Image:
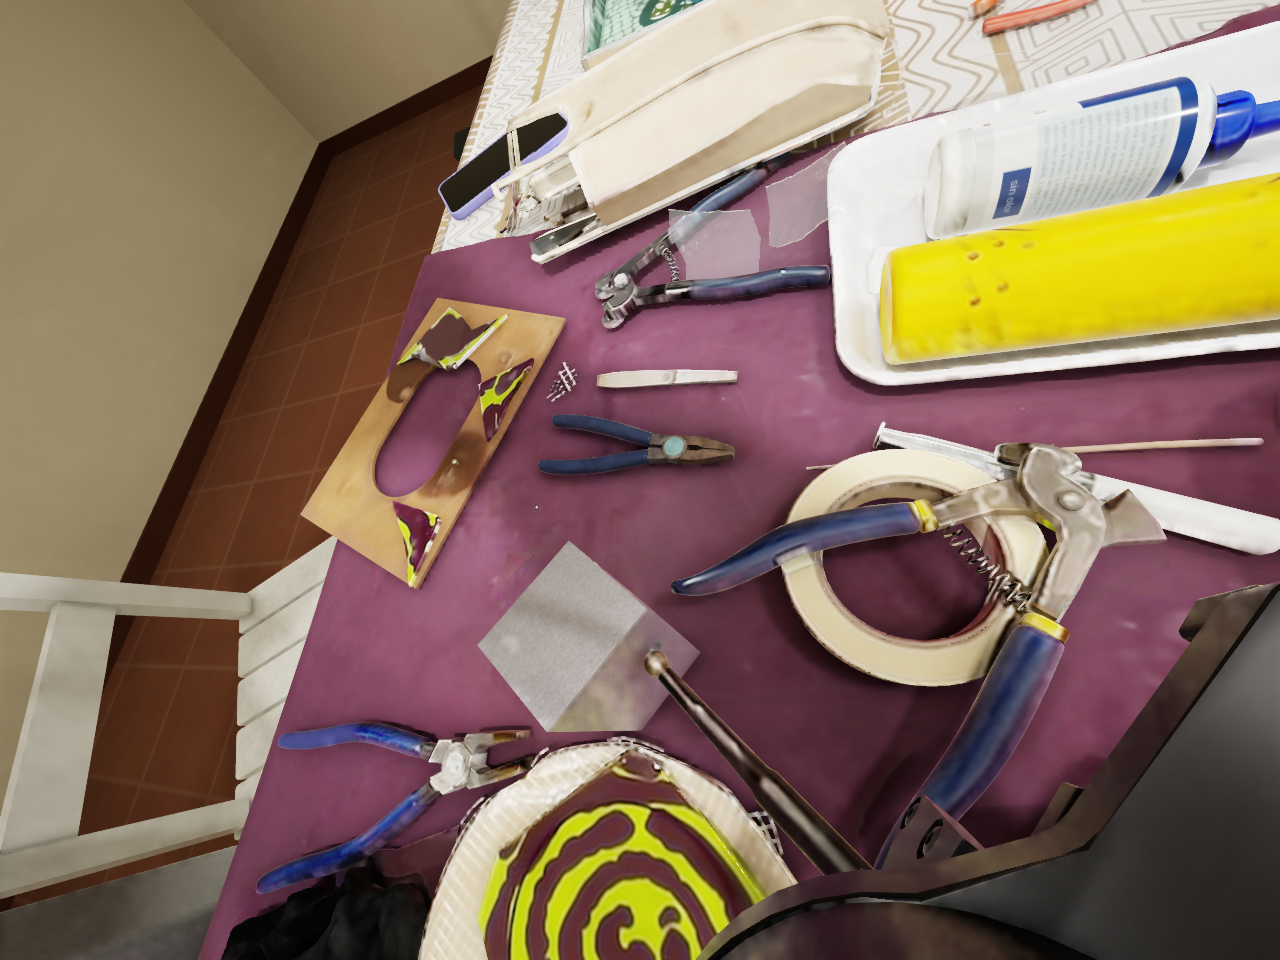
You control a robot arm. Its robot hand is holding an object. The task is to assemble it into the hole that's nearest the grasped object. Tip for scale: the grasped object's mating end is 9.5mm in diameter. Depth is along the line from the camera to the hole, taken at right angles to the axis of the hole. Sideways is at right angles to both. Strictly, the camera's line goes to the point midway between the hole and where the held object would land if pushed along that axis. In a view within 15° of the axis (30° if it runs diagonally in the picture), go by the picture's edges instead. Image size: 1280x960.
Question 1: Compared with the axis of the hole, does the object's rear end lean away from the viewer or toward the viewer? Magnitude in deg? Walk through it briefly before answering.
If it were straight, the object would be seen about 74° from end-on
It's seen about 61° from end-on
Its rear end leans 74 - 61 = 13° toward the viewer, so its leading end points away from the viewer
So: Toward, 13 degrees
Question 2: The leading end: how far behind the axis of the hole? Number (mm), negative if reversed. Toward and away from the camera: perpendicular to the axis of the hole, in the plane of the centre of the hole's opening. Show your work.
Leading end at (648, 655), hole at (653, 651)
Gap along the axis ≈ 2.3 mm
Pushed straight in, it lands at (644, 651)
Its miss has a component of 7.5 px toward the viewer
Scale that way ≈ 0.74 px/mm
Offset = 7.5 / 0.74 = 10.1 mm
So: -10.1
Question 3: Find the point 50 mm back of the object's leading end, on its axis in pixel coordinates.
(747, 760)
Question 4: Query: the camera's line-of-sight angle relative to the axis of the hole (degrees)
74 degrees
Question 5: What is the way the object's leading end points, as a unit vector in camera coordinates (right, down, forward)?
[-0.61, -0.41, 0.68]
